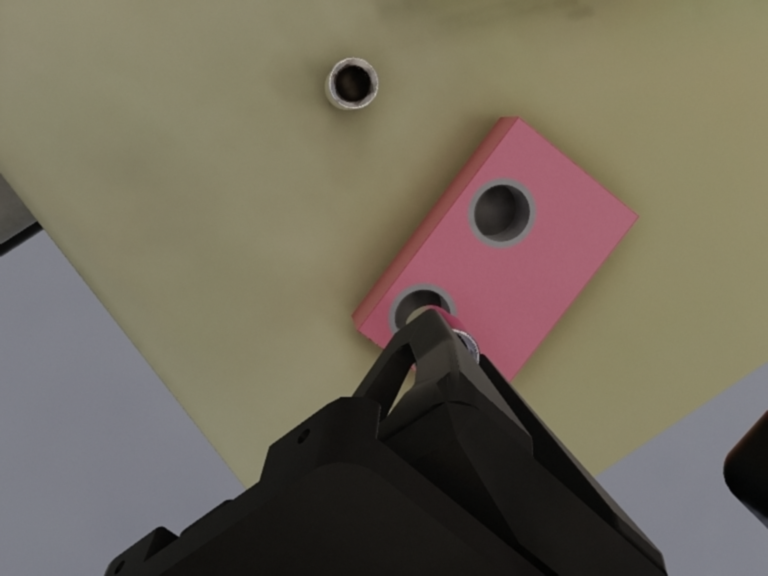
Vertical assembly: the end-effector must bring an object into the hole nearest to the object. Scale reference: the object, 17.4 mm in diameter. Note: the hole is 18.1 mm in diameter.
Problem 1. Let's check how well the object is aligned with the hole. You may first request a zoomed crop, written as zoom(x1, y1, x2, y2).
zoom(370, 220, 490, 340)
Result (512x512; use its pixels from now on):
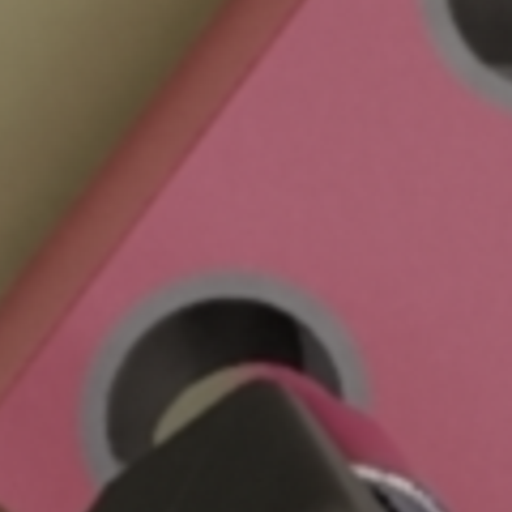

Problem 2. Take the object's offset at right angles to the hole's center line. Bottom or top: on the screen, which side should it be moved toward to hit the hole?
bottom

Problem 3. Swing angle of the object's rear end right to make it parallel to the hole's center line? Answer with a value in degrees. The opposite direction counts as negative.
-1

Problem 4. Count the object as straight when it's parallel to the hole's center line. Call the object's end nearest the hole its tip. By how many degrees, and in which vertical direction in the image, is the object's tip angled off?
5° up

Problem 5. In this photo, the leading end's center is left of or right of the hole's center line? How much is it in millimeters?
left, 2 mm

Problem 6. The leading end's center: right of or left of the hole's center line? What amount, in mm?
left, 2 mm
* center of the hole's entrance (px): (225, 415)
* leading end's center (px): (249, 461)
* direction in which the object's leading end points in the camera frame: [-0.15, -0.29, 0.95]
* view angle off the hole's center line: 17°
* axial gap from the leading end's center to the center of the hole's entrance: 21 mm
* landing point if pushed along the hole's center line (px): (196, 390)
